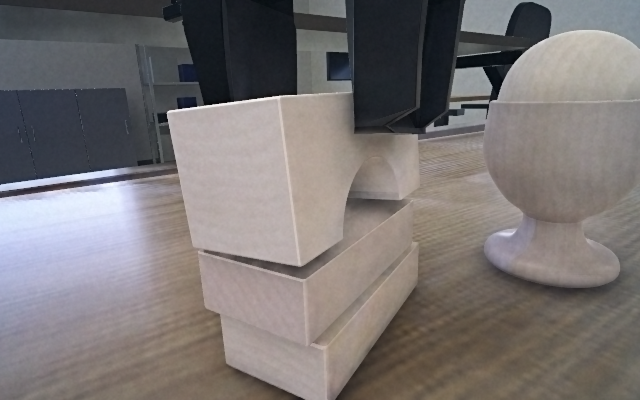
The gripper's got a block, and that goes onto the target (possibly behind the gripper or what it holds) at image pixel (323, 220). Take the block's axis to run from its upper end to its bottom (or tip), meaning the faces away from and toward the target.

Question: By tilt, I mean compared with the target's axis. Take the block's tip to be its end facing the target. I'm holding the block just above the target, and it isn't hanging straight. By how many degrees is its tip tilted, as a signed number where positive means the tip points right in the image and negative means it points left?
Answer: 4°
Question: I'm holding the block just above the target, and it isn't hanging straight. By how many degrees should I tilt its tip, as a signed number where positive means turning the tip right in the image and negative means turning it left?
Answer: -4°
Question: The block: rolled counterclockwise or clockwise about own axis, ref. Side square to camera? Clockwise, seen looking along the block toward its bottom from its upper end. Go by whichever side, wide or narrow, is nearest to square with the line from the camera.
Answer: Clockwise
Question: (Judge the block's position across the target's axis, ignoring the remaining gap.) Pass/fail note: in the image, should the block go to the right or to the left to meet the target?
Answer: To the left
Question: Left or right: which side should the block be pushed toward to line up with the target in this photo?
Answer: left
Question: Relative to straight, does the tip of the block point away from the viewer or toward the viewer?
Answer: toward
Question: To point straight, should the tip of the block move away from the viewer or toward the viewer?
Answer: away
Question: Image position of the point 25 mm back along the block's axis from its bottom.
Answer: [315, 114]
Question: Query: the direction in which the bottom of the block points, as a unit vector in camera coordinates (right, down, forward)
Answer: [0.10, 0.97, 0.24]
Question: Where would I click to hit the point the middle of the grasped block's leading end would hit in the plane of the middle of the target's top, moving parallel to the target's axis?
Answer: [325, 222]
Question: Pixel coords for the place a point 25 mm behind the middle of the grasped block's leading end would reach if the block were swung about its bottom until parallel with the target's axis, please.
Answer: [322, 114]
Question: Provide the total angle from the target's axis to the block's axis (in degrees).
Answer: 4°
